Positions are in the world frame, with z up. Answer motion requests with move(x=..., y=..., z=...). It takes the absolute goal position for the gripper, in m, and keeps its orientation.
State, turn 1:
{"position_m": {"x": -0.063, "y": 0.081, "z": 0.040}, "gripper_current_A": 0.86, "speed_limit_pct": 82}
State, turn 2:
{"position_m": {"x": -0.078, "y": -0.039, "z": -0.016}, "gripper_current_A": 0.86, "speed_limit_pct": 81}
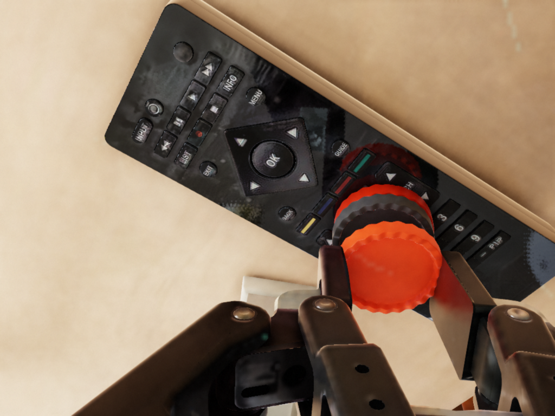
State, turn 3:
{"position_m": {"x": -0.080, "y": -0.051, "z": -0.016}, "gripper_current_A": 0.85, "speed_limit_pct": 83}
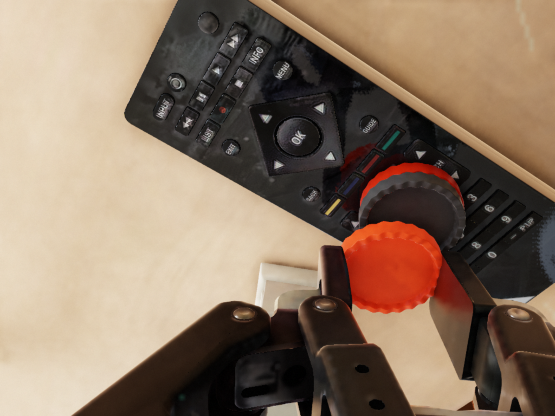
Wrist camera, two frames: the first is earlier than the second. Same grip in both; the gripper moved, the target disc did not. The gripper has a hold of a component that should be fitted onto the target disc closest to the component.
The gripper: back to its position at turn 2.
move(x=-0.078, y=-0.039, z=-0.016)

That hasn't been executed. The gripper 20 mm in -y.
move(x=-0.080, y=-0.071, z=-0.016)
